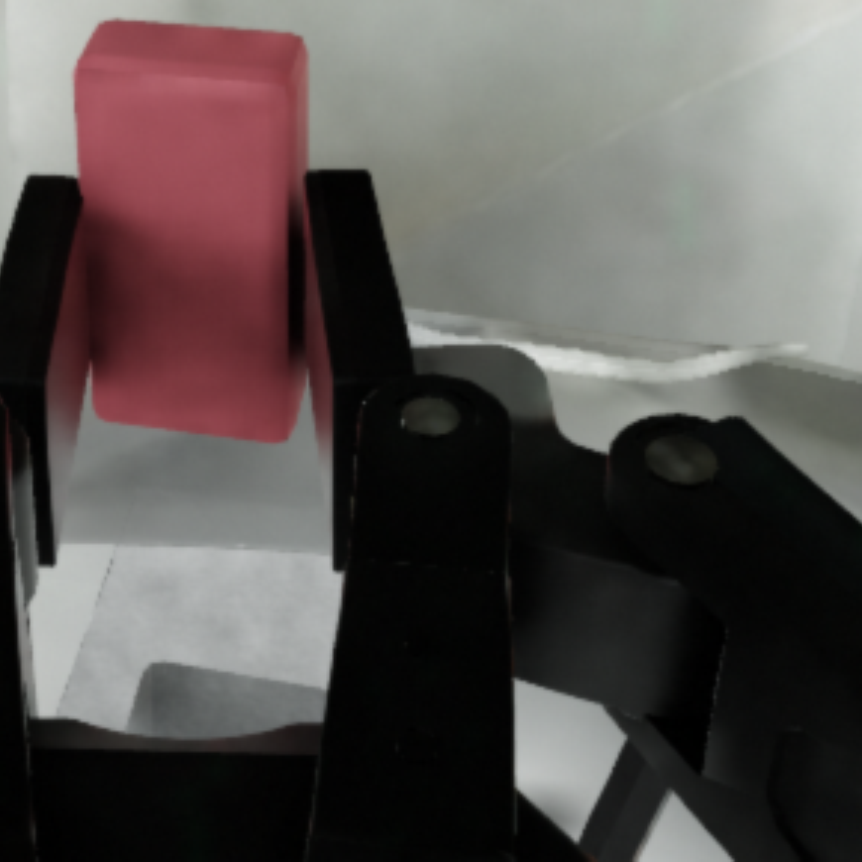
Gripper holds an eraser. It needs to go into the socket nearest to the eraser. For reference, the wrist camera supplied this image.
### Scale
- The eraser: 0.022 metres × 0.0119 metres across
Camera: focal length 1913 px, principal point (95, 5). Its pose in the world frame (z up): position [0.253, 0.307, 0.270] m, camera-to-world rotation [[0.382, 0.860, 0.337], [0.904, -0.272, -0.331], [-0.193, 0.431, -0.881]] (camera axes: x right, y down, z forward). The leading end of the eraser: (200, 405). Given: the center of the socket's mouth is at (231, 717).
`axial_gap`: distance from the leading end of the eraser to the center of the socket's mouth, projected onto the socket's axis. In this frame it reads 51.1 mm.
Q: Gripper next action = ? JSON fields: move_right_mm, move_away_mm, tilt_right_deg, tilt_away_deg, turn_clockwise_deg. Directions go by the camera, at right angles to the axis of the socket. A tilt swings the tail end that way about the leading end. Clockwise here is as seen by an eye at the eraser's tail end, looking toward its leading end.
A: {"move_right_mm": 3.5, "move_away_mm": 5.5, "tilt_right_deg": 1, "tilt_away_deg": 1, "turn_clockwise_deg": 0}
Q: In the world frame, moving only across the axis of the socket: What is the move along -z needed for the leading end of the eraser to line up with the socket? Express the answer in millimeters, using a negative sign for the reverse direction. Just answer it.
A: 6
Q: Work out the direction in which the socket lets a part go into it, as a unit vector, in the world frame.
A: [0.93, -0.36, 0.00]
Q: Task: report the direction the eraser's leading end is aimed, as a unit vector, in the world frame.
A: [0.94, -0.35, -0.02]
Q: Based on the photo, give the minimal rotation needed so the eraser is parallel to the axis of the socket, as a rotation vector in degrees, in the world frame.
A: [0, -1, -1]
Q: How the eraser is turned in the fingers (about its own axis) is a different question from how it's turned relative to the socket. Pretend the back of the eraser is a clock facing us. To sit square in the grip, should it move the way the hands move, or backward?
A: It should move backward, 11°.
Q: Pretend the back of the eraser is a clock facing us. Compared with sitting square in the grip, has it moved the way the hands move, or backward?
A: It has moved the way the hands move, 11°.
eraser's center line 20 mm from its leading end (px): (196, 250)
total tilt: 1°
